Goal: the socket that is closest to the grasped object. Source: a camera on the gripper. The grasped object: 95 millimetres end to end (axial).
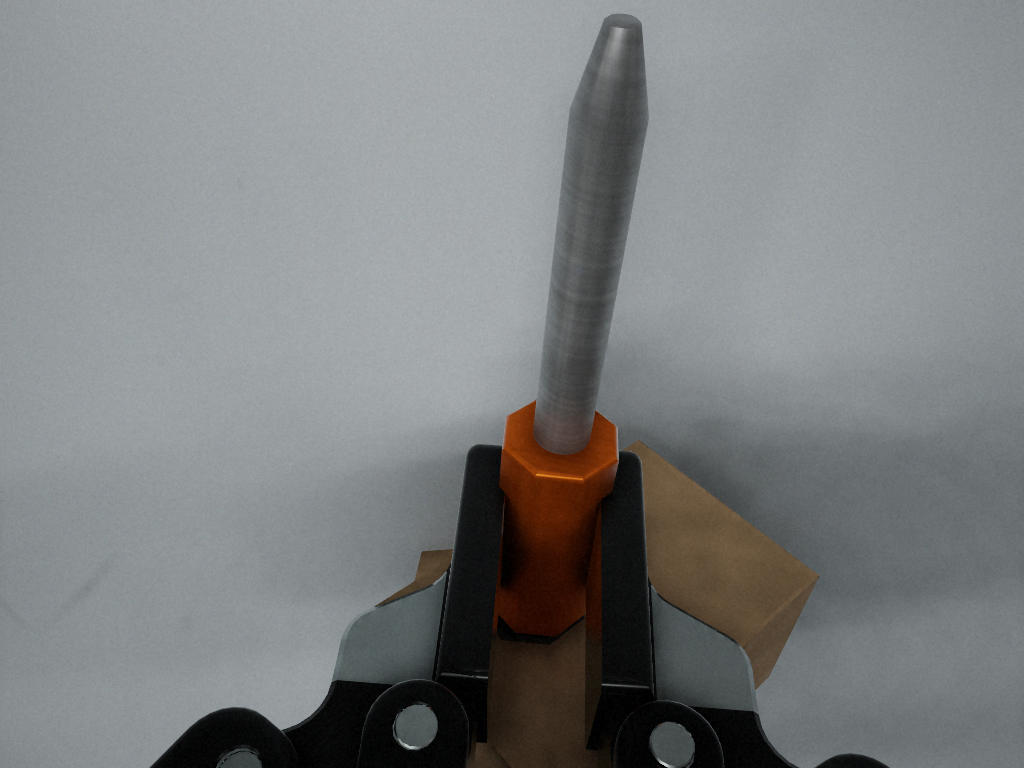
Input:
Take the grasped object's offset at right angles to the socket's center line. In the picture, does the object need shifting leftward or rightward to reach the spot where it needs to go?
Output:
It needs shifting leftward.

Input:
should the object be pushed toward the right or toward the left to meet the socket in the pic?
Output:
toward the left

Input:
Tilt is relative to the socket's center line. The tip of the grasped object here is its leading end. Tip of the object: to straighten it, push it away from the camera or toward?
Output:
Toward

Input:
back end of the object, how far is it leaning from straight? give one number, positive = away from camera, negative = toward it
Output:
-2°

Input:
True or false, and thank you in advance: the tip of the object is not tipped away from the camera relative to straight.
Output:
False

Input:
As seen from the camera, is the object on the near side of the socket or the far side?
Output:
near

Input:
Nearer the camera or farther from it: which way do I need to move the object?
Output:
Farther from it.
